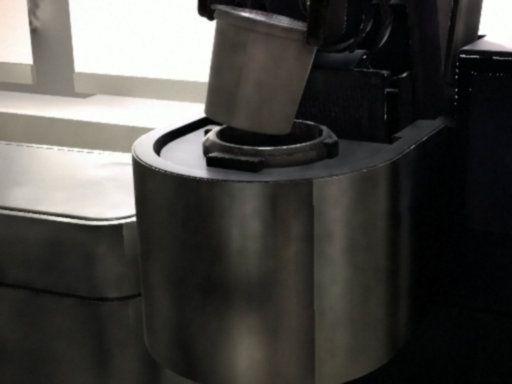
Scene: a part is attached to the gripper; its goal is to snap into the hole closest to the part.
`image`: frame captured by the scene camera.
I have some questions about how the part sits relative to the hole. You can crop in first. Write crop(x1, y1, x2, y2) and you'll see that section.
crop(130, 0, 370, 240)
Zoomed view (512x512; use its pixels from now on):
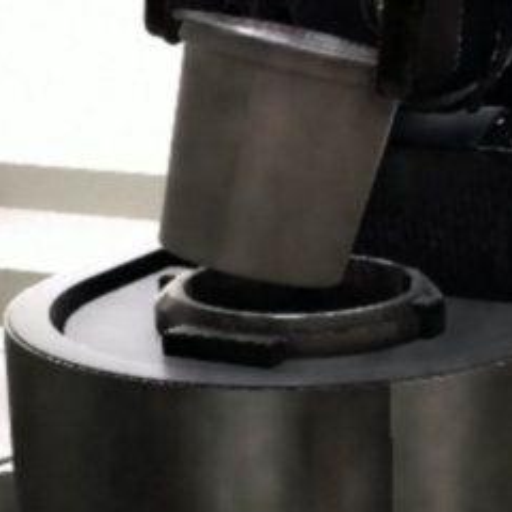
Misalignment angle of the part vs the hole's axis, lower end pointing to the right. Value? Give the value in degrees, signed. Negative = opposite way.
-14
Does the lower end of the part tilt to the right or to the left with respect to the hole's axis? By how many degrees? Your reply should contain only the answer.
left, 14°
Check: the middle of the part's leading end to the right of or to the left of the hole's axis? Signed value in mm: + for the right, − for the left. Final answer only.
-10
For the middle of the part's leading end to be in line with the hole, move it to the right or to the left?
right
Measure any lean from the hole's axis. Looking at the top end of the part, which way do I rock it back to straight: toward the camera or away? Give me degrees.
Toward the camera, 3°
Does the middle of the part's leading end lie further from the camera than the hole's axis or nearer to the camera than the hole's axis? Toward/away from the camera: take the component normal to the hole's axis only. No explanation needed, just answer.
nearer
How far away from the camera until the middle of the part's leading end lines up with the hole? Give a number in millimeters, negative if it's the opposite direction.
+4
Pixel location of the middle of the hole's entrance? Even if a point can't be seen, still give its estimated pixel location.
[297, 283]
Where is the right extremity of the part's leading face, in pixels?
[341, 282]
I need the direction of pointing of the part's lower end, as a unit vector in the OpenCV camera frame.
[-0.22, 0.95, 0.24]
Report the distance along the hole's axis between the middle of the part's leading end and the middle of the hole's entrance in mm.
6 mm
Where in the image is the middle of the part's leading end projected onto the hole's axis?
[297, 255]
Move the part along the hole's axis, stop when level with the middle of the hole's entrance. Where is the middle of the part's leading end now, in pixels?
[250, 289]
